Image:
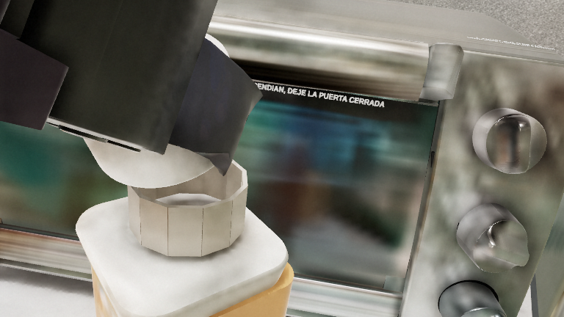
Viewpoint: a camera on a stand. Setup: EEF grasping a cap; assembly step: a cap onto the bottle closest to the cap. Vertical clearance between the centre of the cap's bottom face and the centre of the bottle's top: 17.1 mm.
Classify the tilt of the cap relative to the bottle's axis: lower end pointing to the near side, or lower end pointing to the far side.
far side
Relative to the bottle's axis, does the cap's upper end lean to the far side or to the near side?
near side
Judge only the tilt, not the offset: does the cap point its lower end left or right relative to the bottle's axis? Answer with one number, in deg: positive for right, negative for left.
17
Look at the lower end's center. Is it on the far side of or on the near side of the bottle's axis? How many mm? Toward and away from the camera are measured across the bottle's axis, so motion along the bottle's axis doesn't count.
near side, 3.9 mm
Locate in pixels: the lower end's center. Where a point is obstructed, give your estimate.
[171, 130]
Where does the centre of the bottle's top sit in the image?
[189, 176]
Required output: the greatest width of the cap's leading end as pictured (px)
153 px
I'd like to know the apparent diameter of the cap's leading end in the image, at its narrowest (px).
100 px
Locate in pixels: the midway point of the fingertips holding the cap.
[176, 111]
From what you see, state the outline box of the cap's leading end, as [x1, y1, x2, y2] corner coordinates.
[97, 82, 244, 190]
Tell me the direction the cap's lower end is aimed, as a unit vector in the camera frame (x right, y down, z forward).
[0.11, 0.65, 0.75]
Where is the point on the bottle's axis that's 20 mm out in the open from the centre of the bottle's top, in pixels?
[190, 116]
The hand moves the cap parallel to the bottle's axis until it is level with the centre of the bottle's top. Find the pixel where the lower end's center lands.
[171, 182]
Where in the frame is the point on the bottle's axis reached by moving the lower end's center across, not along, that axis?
[190, 125]
